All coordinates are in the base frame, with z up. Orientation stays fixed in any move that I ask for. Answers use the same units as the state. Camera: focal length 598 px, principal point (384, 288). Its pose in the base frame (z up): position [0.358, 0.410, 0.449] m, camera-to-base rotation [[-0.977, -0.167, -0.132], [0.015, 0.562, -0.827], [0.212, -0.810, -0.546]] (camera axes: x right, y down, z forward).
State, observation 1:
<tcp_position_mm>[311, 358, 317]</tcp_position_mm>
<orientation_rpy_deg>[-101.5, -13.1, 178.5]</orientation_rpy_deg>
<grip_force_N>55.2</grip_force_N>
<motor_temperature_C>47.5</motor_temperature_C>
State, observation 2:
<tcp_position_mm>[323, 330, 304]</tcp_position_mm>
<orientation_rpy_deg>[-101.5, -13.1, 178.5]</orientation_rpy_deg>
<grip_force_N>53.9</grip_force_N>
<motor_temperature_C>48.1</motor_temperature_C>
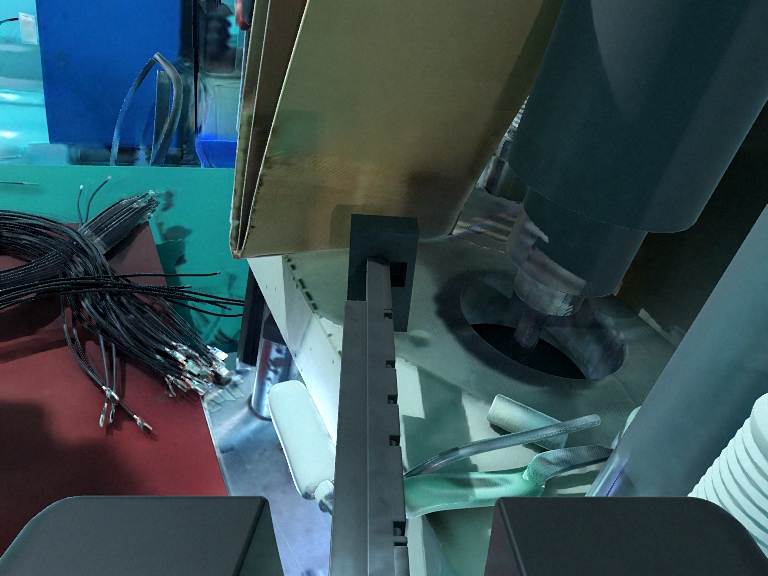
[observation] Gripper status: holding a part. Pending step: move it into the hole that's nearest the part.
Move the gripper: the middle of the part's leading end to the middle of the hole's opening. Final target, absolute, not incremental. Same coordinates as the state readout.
[313, 325, 299]
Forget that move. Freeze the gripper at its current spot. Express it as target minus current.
[0, 0, 0]
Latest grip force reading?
53.9 N
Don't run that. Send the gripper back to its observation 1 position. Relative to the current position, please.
[-12, 28, 13]
